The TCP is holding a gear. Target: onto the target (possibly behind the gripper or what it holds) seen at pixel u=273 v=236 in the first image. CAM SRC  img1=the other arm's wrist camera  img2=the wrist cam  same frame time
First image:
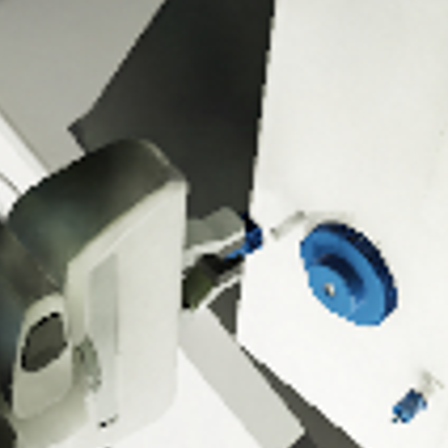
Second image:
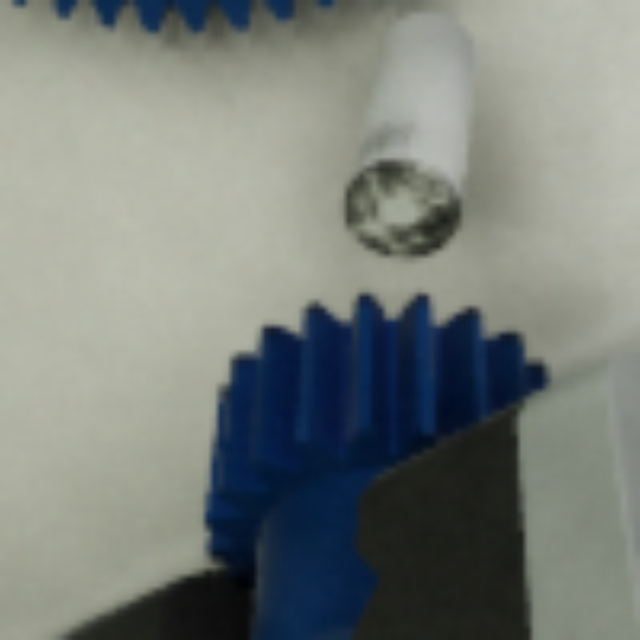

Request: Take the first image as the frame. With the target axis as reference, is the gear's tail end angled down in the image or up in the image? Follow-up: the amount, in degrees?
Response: Up, 8°
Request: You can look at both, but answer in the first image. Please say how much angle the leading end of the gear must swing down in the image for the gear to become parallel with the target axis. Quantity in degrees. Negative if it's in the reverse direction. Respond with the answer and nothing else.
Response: -8
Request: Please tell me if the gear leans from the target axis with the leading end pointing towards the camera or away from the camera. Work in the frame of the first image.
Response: Towards
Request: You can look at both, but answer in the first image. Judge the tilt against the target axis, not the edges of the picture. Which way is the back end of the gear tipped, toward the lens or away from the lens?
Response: Away from the lens
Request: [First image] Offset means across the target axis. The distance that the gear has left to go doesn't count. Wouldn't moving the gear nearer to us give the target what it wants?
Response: No
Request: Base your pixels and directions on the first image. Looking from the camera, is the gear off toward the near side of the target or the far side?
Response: Near side
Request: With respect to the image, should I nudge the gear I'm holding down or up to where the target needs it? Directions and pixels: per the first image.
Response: down
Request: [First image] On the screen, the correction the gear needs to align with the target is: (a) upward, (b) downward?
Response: (b) downward
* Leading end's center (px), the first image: (253, 229)
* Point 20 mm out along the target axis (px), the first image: (247, 255)
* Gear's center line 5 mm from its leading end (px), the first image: (245, 233)
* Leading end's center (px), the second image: (386, 411)
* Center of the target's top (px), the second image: (400, 214)
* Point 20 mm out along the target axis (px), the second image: (365, 423)
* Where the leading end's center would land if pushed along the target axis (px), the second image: (399, 325)
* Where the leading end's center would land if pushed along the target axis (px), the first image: (265, 221)
